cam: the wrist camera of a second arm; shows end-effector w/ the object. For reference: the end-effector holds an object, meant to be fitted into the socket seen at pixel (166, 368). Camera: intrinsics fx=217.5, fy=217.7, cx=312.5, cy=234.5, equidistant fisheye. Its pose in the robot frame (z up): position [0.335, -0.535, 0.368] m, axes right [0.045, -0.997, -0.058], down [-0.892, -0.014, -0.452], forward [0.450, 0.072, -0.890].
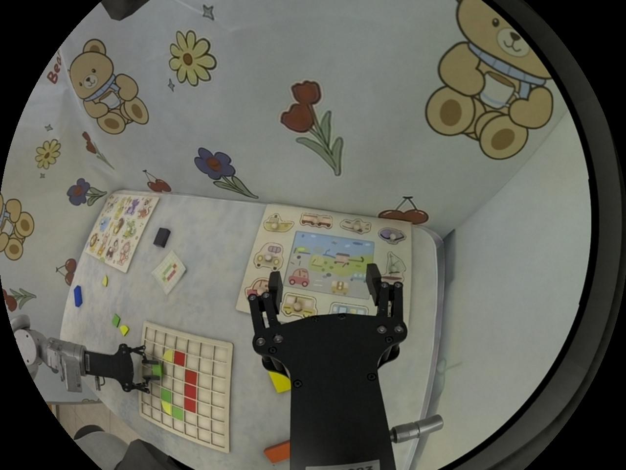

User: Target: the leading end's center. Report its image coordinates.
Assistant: (157,369)

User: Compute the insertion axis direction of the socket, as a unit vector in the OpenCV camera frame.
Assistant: [0.06, 0.45, 0.89]

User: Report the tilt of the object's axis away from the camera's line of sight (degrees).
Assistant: 49°

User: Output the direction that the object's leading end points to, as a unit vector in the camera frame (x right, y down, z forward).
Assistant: [0.15, 0.42, 0.90]

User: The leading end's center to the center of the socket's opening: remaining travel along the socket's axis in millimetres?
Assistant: Can't tell exactly at this size: probably 5 to 54 mm. A closer look would settle it.

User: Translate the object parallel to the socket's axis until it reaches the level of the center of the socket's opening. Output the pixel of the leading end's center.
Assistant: (161,369)

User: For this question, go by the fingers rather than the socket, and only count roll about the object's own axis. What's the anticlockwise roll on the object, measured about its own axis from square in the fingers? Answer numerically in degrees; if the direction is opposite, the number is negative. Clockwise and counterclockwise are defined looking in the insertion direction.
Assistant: 0

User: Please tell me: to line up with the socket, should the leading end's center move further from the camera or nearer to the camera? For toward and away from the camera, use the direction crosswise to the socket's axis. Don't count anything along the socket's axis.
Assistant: Nearer

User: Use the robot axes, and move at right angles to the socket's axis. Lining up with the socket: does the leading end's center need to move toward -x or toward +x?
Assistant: +x

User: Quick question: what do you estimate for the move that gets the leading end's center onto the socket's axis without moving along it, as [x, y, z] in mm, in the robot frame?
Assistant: [5.3, -13.3, 0.0]

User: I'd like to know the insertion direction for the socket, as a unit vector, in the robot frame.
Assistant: [0.00, 0.00, -1.00]

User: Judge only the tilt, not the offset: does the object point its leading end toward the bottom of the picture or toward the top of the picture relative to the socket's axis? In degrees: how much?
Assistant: Can't tell exactly from this view: probably between 9° up and 20° down. I'd look again from closer, or from another side.

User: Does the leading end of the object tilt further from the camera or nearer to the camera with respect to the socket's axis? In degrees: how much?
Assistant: Unclear from this view: somewhere between 12° nearer and 17° further. A closer look or another angle would help.

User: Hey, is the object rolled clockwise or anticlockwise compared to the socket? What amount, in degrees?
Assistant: Anticlockwise, 11°

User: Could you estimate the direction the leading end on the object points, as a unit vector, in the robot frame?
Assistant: [0.04, -0.09, -1.00]
